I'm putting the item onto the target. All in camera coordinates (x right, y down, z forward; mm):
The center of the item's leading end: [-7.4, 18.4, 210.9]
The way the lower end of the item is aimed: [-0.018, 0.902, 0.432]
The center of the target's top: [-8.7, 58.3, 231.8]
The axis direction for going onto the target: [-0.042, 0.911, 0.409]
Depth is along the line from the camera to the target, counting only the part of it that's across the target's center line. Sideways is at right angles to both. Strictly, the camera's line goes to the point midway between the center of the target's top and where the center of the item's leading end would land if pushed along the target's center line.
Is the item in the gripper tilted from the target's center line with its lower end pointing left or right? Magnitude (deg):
1° right
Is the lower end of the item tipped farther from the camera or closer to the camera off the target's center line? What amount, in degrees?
1° farther
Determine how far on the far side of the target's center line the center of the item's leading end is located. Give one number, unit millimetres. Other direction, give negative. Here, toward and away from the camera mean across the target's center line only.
-2.7
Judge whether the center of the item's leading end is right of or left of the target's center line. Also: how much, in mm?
0.6 mm left
